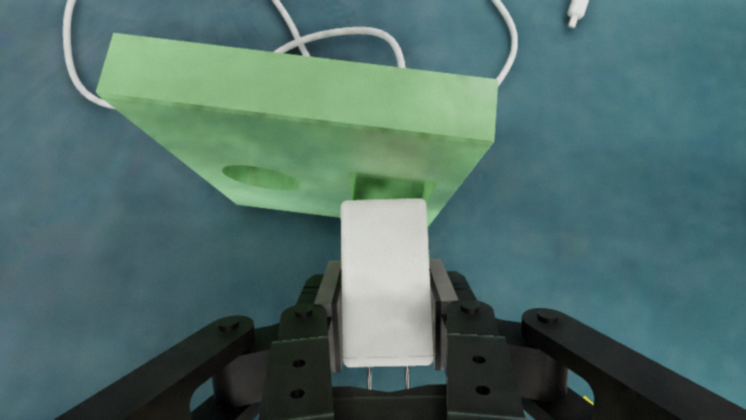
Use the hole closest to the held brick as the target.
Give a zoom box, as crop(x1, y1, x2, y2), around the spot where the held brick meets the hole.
crop(170, 70, 520, 420)
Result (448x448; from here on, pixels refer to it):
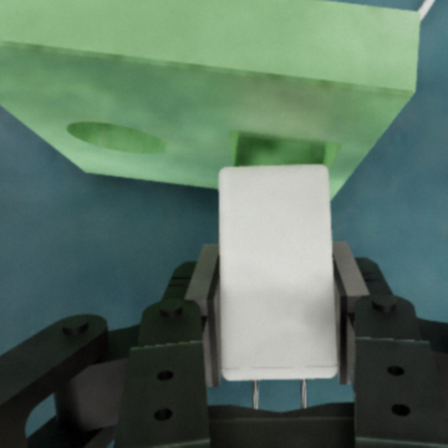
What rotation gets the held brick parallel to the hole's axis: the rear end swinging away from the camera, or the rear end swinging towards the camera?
towards
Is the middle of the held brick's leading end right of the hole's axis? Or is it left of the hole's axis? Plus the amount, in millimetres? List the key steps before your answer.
Leading end at x=272, y=177, hole at x=280, y=159
Gap along the axis ≈ 6.0 mm
Pushed straight in, it lands at x=275, y=157
Its miss has a component of 5.6 px left
Scale that way ≈ 3.51 px/mm
Offset = 5.6 / 3.51 = 1.6 mm
=> left, 1.6 mm
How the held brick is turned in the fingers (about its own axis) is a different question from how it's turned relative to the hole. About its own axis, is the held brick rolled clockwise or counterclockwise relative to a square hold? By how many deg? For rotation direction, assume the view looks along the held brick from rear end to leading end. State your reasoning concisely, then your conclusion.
Across its leading end, its midline runs from x=225, y=179 to x=320, y=176
Square in the fingers, that would run from x=225, y=179 to x=320, y=176
So it's rolled about 0°
=> 0 degrees
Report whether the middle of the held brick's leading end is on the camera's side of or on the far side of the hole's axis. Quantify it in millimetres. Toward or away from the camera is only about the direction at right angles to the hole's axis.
camera's side, 1.7 mm
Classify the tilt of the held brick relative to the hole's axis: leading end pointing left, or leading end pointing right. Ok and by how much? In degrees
left, 9 degrees
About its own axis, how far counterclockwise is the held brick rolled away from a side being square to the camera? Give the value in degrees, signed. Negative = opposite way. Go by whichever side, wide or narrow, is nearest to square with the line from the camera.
0
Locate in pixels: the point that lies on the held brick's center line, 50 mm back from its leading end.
x=278, y=362
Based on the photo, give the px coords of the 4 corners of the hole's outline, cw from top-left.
x=227, y=129, x=343, y=143, x=320, y=182, x=233, y=171
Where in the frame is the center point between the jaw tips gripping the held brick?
x=276, y=284
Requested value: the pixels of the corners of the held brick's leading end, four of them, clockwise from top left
x=218, y=165, x=328, y=162, x=314, y=186, x=230, y=189
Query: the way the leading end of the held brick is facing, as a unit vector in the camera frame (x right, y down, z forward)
[-0.03, -0.99, 0.15]
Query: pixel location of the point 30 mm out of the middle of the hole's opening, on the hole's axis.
x=268, y=264
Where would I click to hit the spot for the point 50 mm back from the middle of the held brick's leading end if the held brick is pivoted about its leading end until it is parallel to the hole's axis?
x=250, y=363
